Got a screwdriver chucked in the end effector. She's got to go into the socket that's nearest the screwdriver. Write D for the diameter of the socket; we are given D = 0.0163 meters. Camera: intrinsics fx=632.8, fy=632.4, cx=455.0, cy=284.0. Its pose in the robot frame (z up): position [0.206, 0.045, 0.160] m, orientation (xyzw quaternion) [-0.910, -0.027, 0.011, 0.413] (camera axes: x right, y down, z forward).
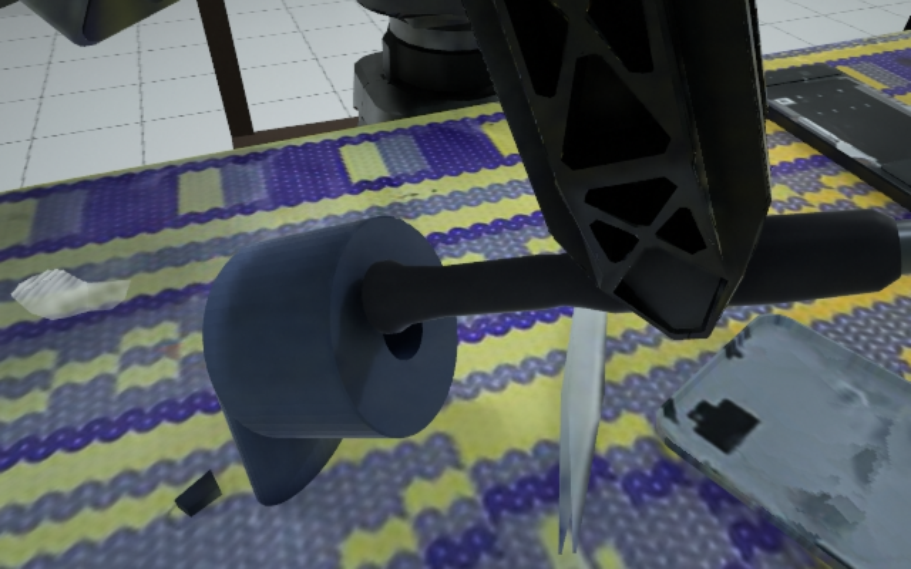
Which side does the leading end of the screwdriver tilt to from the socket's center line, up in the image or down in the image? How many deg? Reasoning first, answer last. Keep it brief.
Leading end at (381, 297)
50 mm back along its center line: (614, 275)
If it were straight, that would be at (611, 267)
The difference has a component of 8.0 px down in the image
At about 5.7 px/mm, that's 8.0 / 5.7 = 1.4 mm
Its tail end leans asin(1.4 / 50) = 2° that way, so its leading end points up in the image
Answer: 2° up
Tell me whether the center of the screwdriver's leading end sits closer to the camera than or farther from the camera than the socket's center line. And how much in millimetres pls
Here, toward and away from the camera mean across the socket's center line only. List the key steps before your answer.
Leading end at (381, 297), socket at (403, 324)
Gap along the axis ≈ 3.0 mm
Pushed straight in, it lands at (370, 298)
Its miss has a component of 29.4 px closer to the camera
Scale that way ≈ 2.65 px/mm
Offset = 29.4 / 2.65 = 11.1 mm
Answer: 11.1 mm closer
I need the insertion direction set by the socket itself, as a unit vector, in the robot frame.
[-0.88, 0.25, -0.42]
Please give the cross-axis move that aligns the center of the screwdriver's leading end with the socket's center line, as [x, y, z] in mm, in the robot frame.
[6.1, 3.4, -10.8]
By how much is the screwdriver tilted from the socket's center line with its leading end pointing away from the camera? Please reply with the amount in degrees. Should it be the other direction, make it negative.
-1
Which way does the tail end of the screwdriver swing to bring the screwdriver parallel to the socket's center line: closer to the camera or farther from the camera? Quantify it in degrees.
1° closer
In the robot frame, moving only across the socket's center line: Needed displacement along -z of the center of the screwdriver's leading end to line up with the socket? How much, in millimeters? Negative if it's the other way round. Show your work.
Move down in the image ≈ 6.6 mm, along [0.16, -0.67, -0.73]
Move farther from the camera ≈ 11.1 mm, along [0.46, 0.70, -0.55]
z: 6.6 × -0.73 + 11.1 × -0.55 = -10.9 mm
Answer: 10.9
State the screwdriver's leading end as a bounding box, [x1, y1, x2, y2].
[359, 261, 401, 333]
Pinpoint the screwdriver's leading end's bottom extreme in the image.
(384, 333)
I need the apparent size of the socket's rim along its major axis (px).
71
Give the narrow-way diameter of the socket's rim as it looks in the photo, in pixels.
41
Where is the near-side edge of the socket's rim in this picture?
(381, 328)
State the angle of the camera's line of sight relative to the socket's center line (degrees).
55
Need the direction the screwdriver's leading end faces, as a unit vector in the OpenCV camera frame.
[-0.88, 0.09, 0.47]
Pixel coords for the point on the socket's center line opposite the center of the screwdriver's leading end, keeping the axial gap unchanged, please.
(413, 323)
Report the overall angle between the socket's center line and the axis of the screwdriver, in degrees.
2
